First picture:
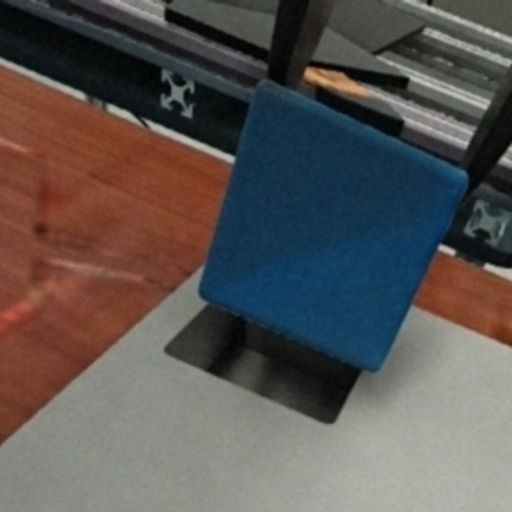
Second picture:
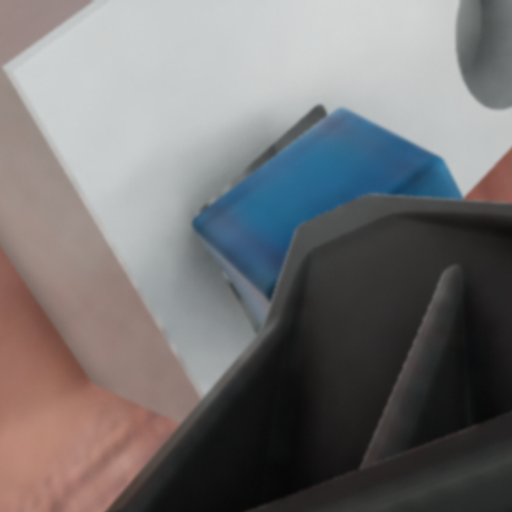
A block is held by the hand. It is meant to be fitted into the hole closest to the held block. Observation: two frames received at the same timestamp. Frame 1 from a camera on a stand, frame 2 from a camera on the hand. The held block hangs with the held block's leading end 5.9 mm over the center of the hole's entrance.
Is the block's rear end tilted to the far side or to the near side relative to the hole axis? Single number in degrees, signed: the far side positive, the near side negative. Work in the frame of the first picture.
18
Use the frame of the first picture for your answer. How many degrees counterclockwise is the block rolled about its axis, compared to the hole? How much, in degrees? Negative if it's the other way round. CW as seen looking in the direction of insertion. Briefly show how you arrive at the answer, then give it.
Across its leading end, its midline runs from (222, 280) to (381, 350)
Matched to the hole, that would run from (225, 278) to (380, 352)
So it's rolled about 6° counterclockwise
Final answer: 6
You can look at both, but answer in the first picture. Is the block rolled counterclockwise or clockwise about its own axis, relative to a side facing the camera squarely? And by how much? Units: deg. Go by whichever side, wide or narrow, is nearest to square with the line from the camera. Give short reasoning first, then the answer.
Across its leading end, its midline runs from (222, 280) to (381, 350)
Square to the camera, that would run from (220, 281) to (381, 348)
So it's rolled about 4° clockwise
Final answer: clockwise, 4°
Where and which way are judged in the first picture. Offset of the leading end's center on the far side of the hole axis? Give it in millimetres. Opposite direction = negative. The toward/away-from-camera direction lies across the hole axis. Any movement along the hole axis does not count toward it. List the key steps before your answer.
The first picture: leading end at (302, 315), hole at (281, 340)
The second picture: leading end at (310, 231), hole at (295, 231)
Let g be the gap along the axis, d the offset away from the first picture's camera, and s the offset to the right in the first picture
s ≈ 2.6 mm
In the first picture it looks 5.1 mm out along the axis: 0.8 g + 0.6 d - 0.01 s = 5.1
In the second picture it looks -0.6 mm across the axis (down is positive): 0.88 d - 0.47 s = -0.6
Solving: g = 5.9 mm, d = 0.7 mm
Final answer: 0.7
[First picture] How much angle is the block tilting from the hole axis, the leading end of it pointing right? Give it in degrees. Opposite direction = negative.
-7
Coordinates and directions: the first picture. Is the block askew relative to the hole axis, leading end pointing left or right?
left
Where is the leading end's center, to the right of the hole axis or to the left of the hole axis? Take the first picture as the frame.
right
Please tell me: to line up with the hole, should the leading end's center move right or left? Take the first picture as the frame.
left
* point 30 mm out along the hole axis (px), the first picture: (319, 179)
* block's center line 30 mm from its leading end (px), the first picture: (370, 138)
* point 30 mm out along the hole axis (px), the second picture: (431, 265)
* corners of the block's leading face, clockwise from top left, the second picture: (185, 220), (341, 100), (420, 241), (281, 353)
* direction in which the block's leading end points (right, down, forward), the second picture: [-0.47, -0.37, 0.80]
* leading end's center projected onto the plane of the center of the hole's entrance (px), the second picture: (285, 225)
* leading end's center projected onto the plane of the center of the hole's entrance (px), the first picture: (296, 341)
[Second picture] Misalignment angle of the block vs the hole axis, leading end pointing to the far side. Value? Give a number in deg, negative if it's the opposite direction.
15
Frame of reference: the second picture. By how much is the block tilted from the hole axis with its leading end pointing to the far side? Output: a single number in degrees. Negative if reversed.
15
